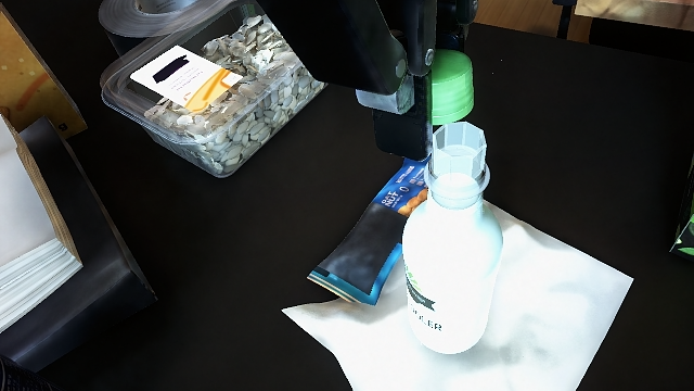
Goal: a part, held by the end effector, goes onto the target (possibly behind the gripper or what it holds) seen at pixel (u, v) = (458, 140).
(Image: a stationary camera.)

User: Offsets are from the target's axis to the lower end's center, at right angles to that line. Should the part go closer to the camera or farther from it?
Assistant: Closer

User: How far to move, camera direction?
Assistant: 8.5 mm toward the camera.

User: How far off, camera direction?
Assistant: 8.5 mm too far from the camera.

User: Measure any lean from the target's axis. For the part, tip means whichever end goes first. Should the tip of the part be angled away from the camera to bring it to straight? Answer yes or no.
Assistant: yes

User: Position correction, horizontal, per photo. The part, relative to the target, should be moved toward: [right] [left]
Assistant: Right

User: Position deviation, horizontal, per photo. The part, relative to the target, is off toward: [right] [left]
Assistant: Left

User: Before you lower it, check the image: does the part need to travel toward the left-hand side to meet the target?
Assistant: No

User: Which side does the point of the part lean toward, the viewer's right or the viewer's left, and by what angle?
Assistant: The viewer's right, 5°

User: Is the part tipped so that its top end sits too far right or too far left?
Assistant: left

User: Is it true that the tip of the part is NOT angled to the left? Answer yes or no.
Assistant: yes
